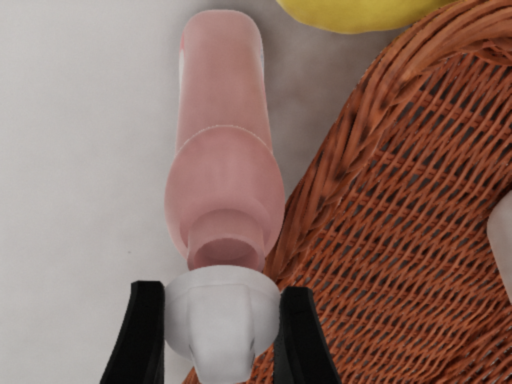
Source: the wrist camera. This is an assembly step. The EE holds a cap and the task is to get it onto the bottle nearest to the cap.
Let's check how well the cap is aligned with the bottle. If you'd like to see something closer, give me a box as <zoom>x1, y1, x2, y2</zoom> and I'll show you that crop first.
<zoom>120, 164, 340, 384</zoom>
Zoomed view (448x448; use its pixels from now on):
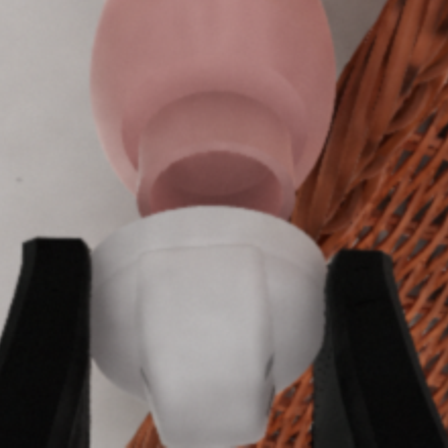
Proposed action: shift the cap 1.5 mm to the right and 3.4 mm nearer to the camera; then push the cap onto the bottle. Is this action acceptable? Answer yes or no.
No. Tilt the cap's back end 6° nearer to the camera, pivoting on its leading end. Then make that move, and guide it straight on.
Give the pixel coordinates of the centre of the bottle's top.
(216, 200)
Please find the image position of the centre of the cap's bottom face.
(204, 276)
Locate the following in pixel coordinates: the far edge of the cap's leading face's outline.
(205, 343)
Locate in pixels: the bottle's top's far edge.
(216, 254)
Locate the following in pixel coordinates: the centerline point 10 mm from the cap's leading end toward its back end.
(207, 352)
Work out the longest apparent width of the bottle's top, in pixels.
159
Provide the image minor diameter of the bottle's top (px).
112
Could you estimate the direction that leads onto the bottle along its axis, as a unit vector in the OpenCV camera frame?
[-0.05, -0.62, 0.78]
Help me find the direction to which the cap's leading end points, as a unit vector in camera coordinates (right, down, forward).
[-0.07, -0.70, 0.71]
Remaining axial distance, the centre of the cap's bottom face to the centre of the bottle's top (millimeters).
9.0 mm
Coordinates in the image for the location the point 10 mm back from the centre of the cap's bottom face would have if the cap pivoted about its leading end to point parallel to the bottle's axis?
(205, 347)
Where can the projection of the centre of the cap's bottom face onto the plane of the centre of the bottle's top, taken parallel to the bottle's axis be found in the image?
(204, 220)
